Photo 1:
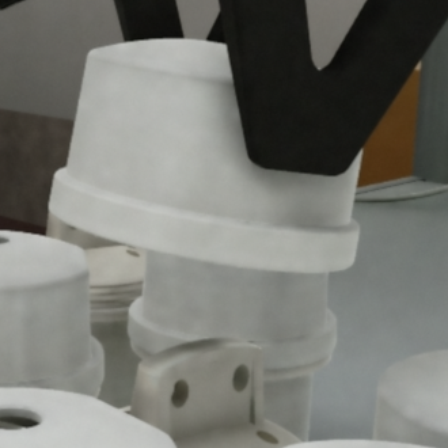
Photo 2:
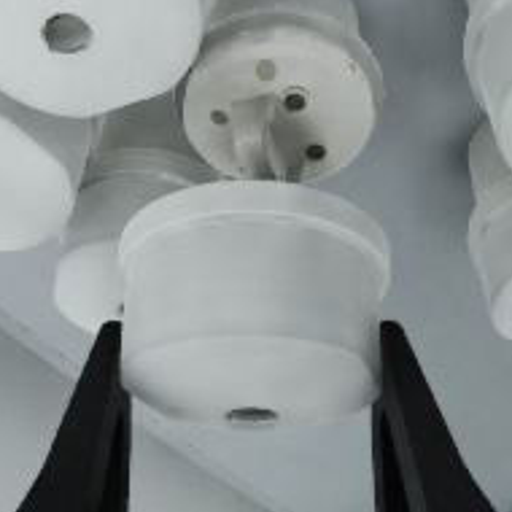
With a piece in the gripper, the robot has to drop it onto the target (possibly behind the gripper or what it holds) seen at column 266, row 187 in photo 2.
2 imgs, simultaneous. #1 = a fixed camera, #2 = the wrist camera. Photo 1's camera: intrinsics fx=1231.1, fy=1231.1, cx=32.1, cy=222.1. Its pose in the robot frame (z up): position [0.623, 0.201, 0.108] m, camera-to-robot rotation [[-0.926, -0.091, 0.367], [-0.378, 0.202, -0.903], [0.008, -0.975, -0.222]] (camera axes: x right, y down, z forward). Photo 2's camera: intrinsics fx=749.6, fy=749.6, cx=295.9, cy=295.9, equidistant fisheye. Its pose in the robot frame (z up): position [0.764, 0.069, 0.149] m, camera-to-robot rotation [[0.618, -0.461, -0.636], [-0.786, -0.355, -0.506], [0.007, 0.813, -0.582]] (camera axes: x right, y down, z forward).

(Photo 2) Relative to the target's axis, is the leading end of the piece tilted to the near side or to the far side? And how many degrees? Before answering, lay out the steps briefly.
If it were straight, the piece would be seen about 51° from end-on
It's seen about 60° from end-on
Its tail end leans 60 - 51 = 9° to the far side, so its leading end points to the near side
Final answer: Near side, 9°

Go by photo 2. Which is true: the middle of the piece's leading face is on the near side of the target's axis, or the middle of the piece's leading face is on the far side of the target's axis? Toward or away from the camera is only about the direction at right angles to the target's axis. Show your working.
Photo 2: leading end at [254, 257], target at [266, 187]
Photo 1: leading end at [198, 233], target at [202, 344]
Let g be the gap along the axis, d the offset away from photo 2's camera, and s the offset to the right in photo 2
s ≈ -2.1 mm
In photo 2 it looks 13.0 mm out along the axis: 0.72 g + 0.69 d + 0.01 s = 13.0
In photo 1 it looks -1.3 mm across the axis (right is positive): 0.93 d - 0.36 s = -1.3
Solving: g = 20.2 mm, d = -2.2 mm
Final answer: Near side

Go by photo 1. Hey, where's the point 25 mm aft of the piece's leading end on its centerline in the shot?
[226, 83]

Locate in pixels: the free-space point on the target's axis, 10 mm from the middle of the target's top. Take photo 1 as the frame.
[204, 288]

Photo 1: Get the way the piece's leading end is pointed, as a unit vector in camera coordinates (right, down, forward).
[-0.15, 0.97, 0.18]

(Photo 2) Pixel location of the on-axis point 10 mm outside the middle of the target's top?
[265, 224]

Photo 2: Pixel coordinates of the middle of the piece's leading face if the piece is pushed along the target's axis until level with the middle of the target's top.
[257, 180]

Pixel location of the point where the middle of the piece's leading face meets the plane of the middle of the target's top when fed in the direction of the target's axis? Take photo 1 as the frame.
[194, 349]
